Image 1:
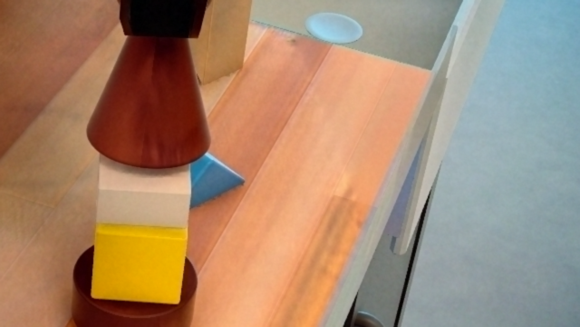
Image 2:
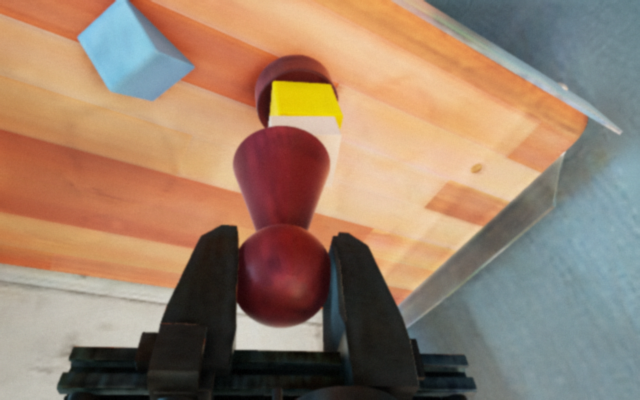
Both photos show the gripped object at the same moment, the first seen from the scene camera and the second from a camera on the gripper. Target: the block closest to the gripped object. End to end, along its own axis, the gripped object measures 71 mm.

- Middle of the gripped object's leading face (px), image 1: (148, 138)
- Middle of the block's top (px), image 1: (145, 162)
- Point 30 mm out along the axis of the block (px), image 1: (152, 82)
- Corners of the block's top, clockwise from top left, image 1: (100, 133), (189, 139), (192, 193), (97, 188)
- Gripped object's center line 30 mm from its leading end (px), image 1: (156, 53)
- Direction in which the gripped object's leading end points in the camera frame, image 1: [-0.13, 0.86, 0.50]
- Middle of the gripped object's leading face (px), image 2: (282, 165)
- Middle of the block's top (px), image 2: (304, 163)
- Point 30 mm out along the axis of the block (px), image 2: (316, 213)
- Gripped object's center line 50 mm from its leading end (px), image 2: (283, 262)
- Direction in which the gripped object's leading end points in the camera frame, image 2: [-0.07, -0.69, 0.72]
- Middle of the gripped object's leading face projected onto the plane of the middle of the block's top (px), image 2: (281, 161)
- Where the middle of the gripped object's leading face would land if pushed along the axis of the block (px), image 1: (148, 144)

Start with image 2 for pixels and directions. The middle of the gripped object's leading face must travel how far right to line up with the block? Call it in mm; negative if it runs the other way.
9.2

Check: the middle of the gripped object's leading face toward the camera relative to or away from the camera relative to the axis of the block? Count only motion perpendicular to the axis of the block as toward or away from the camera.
Toward

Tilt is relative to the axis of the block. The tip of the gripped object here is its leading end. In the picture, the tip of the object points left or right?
right

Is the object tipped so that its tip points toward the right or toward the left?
Its tip points toward the right.

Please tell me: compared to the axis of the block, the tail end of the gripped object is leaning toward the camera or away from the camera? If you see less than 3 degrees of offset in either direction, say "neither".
neither

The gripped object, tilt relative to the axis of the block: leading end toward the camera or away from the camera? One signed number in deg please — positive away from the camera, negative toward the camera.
1.5
